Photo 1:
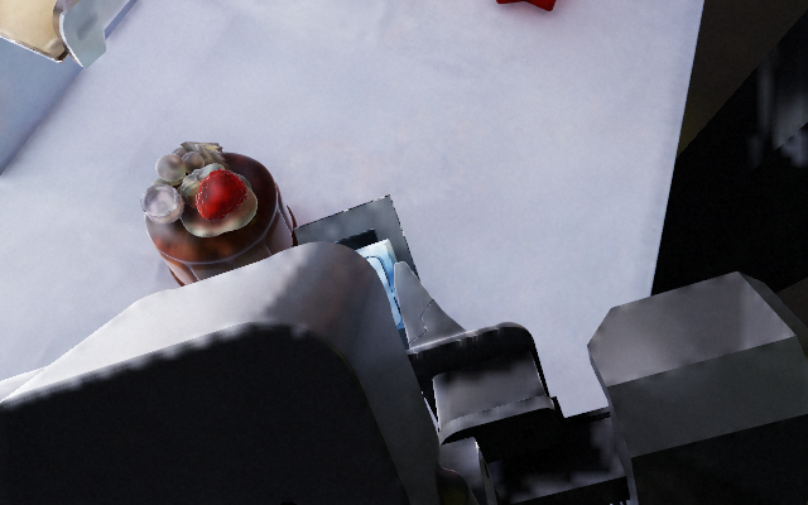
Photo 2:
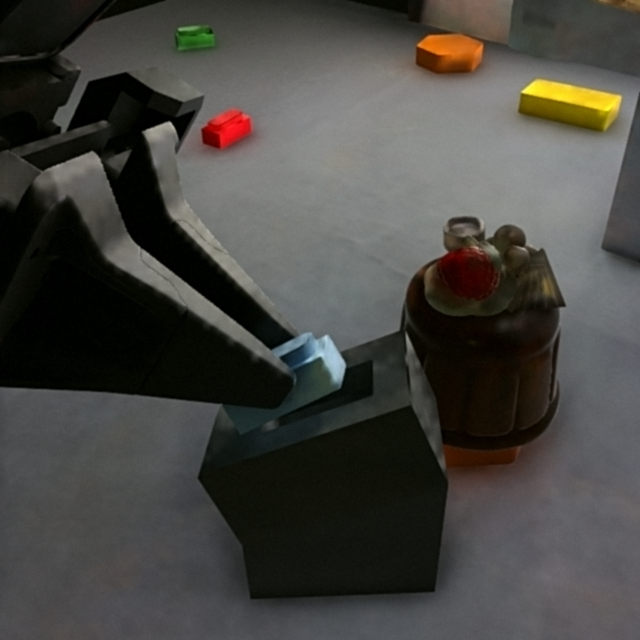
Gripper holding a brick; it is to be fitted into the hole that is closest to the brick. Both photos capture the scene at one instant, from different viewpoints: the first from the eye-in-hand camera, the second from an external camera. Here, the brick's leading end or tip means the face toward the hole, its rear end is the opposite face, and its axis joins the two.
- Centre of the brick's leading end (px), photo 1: [383, 284]
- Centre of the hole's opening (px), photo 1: [365, 277]
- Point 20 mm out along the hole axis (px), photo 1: [361, 281]
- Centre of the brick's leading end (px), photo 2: [294, 399]
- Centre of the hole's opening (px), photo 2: [317, 395]
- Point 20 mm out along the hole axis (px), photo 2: [287, 338]
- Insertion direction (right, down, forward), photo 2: [0.41, 0.81, 0.41]
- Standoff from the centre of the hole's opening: 4.9 mm
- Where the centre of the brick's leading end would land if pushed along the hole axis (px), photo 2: [301, 412]
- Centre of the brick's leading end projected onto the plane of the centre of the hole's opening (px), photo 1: [384, 283]

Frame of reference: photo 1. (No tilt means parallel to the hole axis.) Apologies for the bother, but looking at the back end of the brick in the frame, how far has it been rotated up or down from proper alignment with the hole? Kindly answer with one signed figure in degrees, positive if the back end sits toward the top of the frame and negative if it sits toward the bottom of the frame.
-9°

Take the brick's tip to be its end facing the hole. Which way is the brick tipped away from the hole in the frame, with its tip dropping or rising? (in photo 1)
rising

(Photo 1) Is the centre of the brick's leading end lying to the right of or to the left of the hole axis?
Right

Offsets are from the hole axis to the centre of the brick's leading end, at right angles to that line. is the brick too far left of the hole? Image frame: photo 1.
no

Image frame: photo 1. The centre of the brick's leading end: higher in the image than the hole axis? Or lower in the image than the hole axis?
Lower

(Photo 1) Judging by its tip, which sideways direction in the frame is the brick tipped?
Right

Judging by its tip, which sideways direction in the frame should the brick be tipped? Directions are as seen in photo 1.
Left

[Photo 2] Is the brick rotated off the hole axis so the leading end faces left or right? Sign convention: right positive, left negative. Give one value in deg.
3

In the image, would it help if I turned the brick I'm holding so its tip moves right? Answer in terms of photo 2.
No
